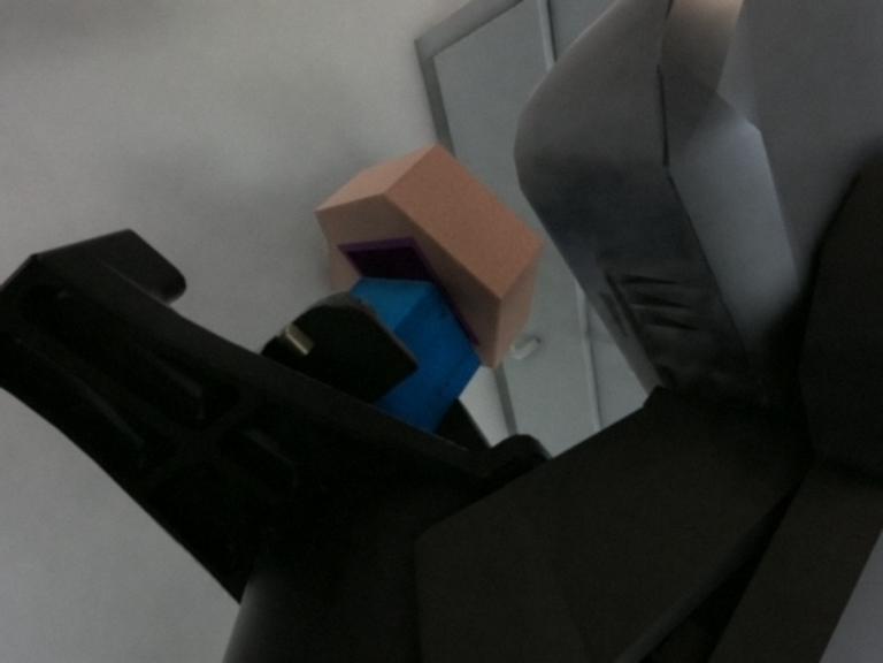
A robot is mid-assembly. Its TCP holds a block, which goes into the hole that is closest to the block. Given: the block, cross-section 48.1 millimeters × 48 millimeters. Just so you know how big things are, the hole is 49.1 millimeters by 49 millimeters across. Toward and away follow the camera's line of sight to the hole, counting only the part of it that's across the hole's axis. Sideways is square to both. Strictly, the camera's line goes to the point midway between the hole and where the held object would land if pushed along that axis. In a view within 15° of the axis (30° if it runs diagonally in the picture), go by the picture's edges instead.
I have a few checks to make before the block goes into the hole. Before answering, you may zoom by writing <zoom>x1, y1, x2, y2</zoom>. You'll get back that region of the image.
<zoom>250, 180, 530, 460</zoom>
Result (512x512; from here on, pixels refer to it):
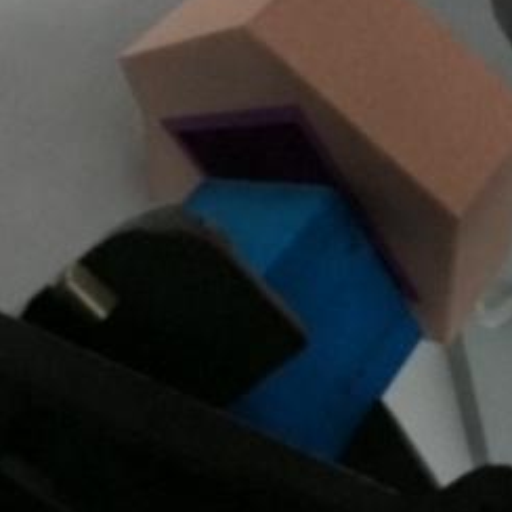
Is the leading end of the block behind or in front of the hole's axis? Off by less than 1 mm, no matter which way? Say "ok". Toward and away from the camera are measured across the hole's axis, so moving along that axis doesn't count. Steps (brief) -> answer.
Leading end at (313, 254), hole at (286, 208)
Gap along the axis ≈ 3.1 mm
Pushed straight in, it lands at (321, 245)
Its miss has a component of 5.5 px away from the viewer
Scale that way ≈ 1.72 px/mm
Offset = 5.5 / 1.72 = 3.2 mm
So: Behind
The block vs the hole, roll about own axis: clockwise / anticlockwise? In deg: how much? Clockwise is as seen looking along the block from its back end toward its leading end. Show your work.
Across its leading end, its midline runs from (262, 179) to (357, 317)
Matched to the hole, that would run from (259, 179) to (360, 317)
So it's rolled about 3° clockwise
So: Clockwise, 3°
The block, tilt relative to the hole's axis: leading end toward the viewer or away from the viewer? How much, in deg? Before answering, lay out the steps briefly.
If it were straight, the block would be seen about 66° from end-on
It's seen about 66° from end-on
Its back end leans 66 - 66 = 0°
So: 0°
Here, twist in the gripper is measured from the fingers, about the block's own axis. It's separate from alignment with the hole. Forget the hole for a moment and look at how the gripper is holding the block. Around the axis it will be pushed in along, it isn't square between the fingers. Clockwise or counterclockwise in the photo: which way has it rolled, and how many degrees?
clockwise, 14 degrees
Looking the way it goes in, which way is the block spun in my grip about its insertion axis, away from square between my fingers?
Clockwise
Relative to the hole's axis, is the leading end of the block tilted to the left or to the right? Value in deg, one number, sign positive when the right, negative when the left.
-1
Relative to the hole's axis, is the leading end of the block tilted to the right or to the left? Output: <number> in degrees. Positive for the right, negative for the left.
-1
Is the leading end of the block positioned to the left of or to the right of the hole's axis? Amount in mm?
Right, 12.1 mm
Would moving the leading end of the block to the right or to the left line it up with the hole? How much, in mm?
Left, 12.1 mm
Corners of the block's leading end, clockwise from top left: (203, 176), (335, 184), (427, 334), (298, 302)
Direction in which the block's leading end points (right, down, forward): [0.55, -0.72, 0.41]
